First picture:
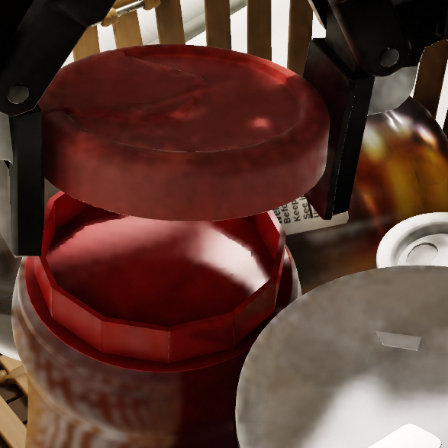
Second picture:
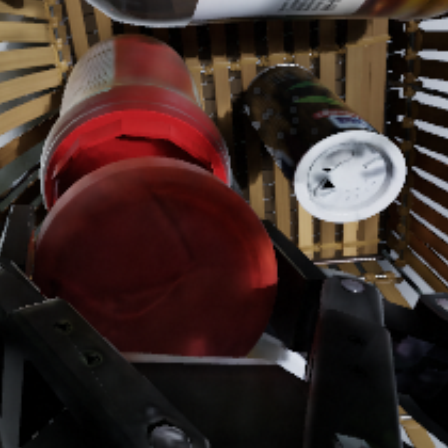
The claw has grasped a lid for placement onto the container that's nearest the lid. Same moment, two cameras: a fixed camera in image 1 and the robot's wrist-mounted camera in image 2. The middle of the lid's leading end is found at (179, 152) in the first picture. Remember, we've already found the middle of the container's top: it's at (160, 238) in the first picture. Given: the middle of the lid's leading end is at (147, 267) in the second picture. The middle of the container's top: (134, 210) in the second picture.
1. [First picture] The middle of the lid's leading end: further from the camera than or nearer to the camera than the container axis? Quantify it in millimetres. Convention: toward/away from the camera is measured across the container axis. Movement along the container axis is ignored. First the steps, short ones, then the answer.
The first picture: leading end at (179, 152), container at (160, 238)
The second picture: leading end at (147, 267), container at (134, 210)
Let g be the gap along the axis, d the offset away from the first picture's camera, and s the offset to the right in the first picture
s ≈ 3.5 mm
In the first picture it looks 19.0 mm out along the axis: 0.72 g + 0.7 d = 19.0
In the second picture it looks 16.1 mm out along the axis: 0.54 g - 0.73 d + 0.42 s = 16.1
Solving: g = 26.7 mm, d = -0.3 mm
Answer: nearer, 0.3 mm
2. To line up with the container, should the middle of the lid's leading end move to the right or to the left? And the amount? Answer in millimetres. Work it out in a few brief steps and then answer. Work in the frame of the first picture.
Leading end at (179, 152), container at (160, 238)
Gap along the axis ≈ 26.8 mm
Pushed straight on, it lands at (175, 239)
Its miss has a component of 15.3 px to the right
Scale that way ≈ 4.31 px/mm
Offset = 15.3 / 4.31 = 3.5 mm
Answer: left, 3.5 mm
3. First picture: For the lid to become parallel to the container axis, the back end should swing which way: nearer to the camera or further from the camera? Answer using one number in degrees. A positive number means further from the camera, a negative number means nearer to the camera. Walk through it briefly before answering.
If it were straight, the lid would be seen about 49° from end-on
It's seen about 64° from end-on
Its back end leans 64 - 49 = 15° further from the camera, so its leading end points nearer to the camera
Answer: -15
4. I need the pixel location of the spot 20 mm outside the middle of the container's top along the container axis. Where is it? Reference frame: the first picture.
(162, 174)
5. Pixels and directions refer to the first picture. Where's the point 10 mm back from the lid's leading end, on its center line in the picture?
(180, 111)
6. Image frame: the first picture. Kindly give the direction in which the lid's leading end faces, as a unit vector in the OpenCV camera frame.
[-0.03, 0.89, 0.45]
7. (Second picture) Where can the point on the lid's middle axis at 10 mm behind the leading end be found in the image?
(153, 283)
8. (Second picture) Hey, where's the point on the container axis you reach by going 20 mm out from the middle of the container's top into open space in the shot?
(136, 247)
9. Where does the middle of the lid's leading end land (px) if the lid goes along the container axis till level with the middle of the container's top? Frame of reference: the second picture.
(143, 215)
